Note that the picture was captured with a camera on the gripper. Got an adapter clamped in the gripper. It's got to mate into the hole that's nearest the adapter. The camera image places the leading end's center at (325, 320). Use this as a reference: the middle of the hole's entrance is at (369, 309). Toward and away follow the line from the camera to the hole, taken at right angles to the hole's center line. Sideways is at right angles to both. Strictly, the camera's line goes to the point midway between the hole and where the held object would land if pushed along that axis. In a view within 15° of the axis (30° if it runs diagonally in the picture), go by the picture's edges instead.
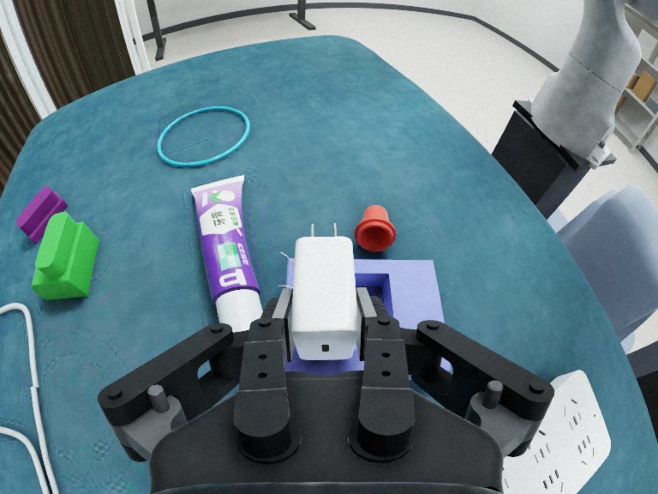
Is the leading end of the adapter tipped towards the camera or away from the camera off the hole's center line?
towards

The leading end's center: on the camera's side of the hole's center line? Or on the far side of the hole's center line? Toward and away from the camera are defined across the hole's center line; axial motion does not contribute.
camera's side

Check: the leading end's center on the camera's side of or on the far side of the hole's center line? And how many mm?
18 mm to the camera's side

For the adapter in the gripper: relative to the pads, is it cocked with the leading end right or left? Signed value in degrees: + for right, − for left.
0

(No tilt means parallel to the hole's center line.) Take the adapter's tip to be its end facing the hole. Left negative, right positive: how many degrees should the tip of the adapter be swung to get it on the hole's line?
-5°

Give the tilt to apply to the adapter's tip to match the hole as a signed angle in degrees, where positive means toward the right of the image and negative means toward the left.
-5°

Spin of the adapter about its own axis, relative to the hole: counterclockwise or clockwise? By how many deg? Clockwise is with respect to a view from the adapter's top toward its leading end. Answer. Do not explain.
0 degrees
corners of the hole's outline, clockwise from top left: (343, 273), (388, 273), (396, 348), (346, 350)
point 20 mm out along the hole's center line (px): (375, 298)
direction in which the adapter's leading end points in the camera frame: [0.00, 0.59, 0.81]
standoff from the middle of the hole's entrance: 5 mm
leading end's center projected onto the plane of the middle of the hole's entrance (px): (324, 322)
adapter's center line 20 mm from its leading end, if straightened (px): (327, 308)
